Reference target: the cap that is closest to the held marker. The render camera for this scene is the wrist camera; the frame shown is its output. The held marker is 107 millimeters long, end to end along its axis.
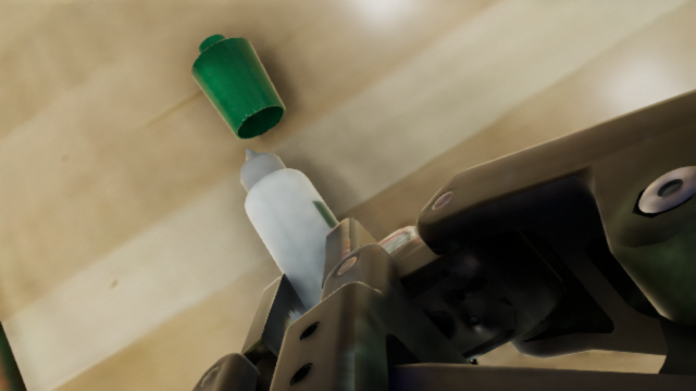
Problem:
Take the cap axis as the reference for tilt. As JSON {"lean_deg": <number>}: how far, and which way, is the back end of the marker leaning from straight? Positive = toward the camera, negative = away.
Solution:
{"lean_deg": 14}
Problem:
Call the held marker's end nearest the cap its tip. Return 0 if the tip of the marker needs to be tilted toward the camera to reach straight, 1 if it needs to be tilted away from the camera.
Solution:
0
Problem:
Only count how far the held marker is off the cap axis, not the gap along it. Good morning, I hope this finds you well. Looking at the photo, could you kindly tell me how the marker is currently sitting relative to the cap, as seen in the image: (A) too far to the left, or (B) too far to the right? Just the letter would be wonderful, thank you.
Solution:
A
